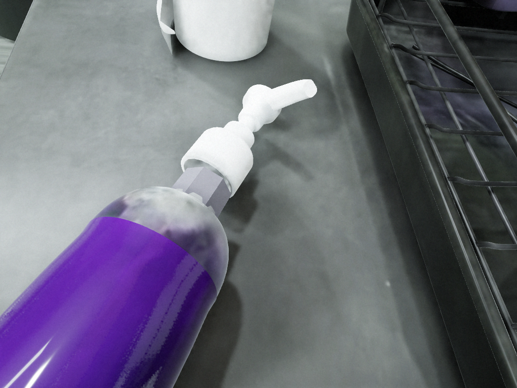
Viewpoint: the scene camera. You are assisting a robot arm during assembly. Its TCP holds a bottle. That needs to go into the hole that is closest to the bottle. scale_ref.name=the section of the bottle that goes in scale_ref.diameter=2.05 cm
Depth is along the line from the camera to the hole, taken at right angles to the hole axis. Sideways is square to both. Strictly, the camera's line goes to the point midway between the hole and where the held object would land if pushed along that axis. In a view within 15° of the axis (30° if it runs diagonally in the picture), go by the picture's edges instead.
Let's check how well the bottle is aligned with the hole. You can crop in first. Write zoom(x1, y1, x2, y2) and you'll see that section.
zoom(100, 90, 380, 370)
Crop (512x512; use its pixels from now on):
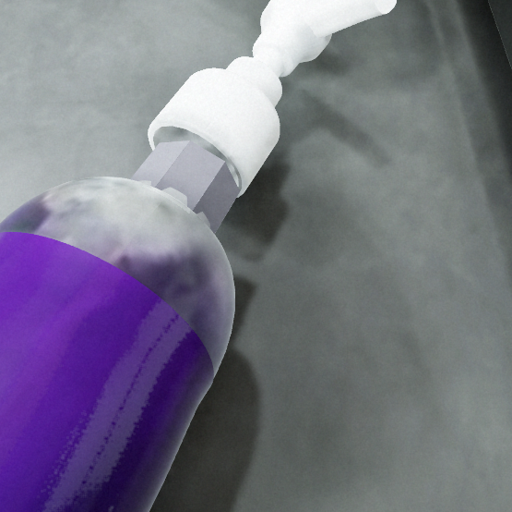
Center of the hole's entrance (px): (195, 162)
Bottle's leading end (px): (195, 177)
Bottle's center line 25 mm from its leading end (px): (137, 261)
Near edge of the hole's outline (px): (209, 142)
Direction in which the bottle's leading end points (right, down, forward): [0.35, -0.67, 0.66]
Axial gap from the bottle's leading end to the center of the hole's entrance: 6.0 mm
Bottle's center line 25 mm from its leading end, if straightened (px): (129, 267)
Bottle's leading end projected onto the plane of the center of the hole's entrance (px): (208, 158)
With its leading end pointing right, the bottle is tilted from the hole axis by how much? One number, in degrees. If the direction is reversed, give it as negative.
-1
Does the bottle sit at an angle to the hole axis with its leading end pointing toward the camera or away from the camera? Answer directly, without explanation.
Away
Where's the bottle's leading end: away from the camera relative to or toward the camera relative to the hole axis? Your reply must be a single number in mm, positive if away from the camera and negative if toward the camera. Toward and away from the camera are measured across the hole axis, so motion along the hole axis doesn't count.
-5.4
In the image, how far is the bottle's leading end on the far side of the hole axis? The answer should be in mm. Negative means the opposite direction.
-5.4
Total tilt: 11°
